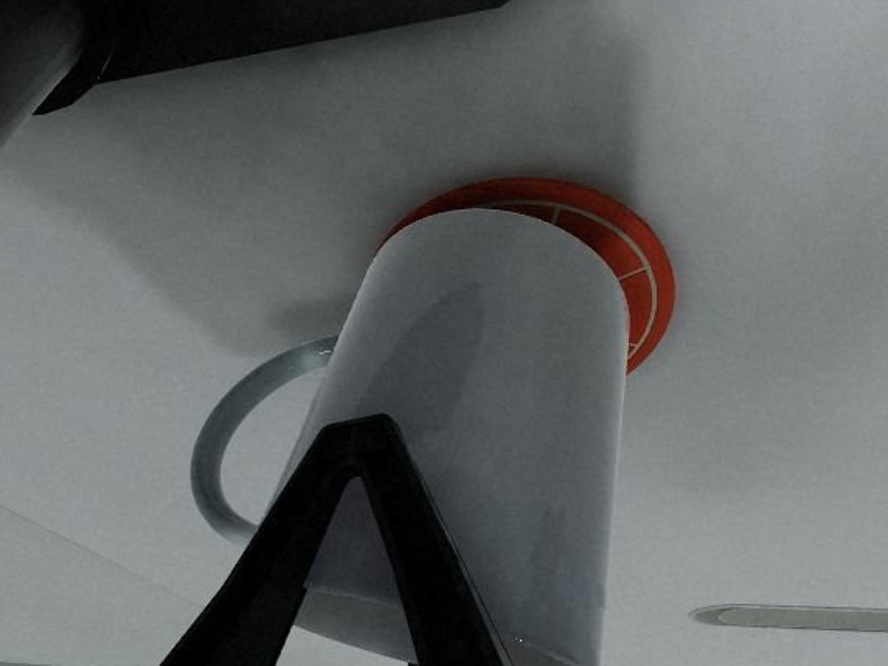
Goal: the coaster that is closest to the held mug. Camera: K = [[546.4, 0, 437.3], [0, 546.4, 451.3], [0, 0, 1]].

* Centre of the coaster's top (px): [512, 323]
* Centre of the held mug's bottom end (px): [493, 317]
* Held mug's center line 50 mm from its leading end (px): [457, 461]
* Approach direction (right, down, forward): [0.09, -0.86, 0.51]
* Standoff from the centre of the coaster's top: 10.0 mm
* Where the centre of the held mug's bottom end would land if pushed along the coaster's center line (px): [494, 294]
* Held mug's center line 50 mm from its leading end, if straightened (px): [486, 460]
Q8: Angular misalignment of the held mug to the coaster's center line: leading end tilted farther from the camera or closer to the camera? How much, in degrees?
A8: Closer, 2°
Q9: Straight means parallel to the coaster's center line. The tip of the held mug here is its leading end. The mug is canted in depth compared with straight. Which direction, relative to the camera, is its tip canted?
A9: Toward the camera
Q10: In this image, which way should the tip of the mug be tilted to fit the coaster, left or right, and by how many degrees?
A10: Left, 9 degrees
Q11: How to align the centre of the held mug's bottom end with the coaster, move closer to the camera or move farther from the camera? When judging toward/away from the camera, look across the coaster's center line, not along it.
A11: Farther
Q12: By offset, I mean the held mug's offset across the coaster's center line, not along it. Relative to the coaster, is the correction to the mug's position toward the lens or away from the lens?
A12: Away from the lens
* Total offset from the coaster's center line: 14.1 mm
